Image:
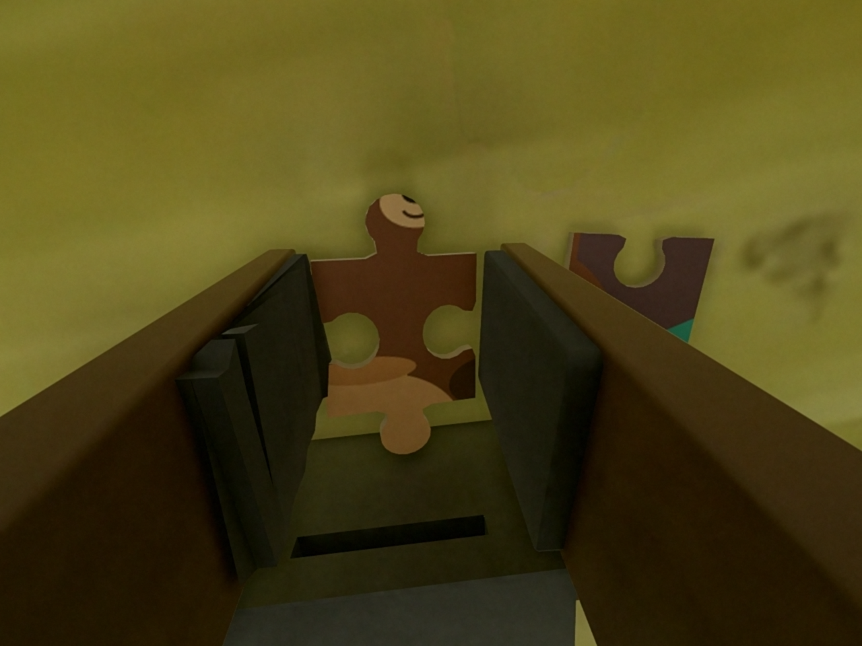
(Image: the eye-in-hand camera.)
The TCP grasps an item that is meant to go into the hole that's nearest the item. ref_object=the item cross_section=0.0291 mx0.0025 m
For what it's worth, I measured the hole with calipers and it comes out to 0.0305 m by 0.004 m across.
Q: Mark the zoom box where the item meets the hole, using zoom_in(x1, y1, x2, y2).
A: zoom_in(170, 146, 670, 646)
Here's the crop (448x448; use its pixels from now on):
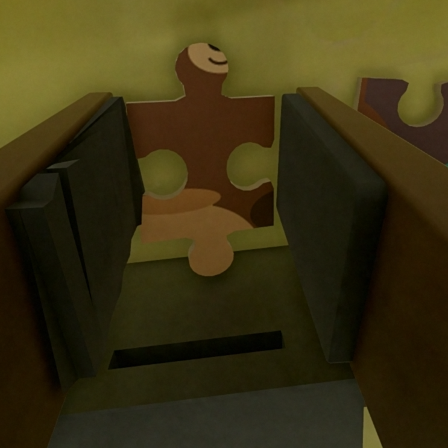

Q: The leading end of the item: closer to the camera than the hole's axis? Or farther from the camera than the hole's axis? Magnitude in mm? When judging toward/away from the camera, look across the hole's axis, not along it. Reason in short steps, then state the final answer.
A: Leading end at [211, 272], hole at [197, 349]
Gap along the axis ≈ 1.7 mm
Pushed straight in, it lands at [212, 278]
Its miss has a component of 65.0 px farther from the camera
Scale that way ≈ 3.46 px/mm
Offset = 65.0 / 3.46 = 18.8 mm
Answer: 18.8 mm farther

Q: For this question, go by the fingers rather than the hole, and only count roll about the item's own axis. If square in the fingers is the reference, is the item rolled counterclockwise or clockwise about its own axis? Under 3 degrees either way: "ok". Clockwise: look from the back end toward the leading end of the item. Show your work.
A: Across its leading end, its midline runs from [195, 275] to [227, 270]
Square in the fingers, that would run from [195, 273] to [227, 271]
So it's rolled about 10° counterclockwise
Answer: Counterclockwise

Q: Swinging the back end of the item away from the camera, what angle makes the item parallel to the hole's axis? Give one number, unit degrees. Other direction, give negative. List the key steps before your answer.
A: If it were straight, the item would be seen about 55° from end-on
It's seen about 55° from end-on
Its back end leans 55 - 55 = 0°
Answer: 0

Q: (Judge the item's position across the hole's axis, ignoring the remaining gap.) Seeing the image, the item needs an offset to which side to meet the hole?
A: The left

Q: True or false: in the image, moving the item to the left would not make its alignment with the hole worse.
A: True

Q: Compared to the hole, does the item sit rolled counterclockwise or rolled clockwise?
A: Counterclockwise

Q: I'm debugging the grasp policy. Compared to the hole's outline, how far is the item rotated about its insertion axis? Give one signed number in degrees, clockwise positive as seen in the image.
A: -10°

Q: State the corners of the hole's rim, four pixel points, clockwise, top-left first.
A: [114, 350], [281, 330], [285, 348], [107, 369]

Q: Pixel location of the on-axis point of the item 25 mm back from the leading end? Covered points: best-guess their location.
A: [206, 169]

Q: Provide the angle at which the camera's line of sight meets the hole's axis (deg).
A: 44

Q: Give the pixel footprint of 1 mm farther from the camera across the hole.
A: 4.6

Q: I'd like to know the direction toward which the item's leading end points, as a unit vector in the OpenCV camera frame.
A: [0.03, 0.96, 0.27]

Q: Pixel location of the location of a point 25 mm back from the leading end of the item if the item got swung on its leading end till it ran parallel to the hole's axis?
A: [198, 170]

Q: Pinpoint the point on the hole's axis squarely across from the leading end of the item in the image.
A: [196, 341]
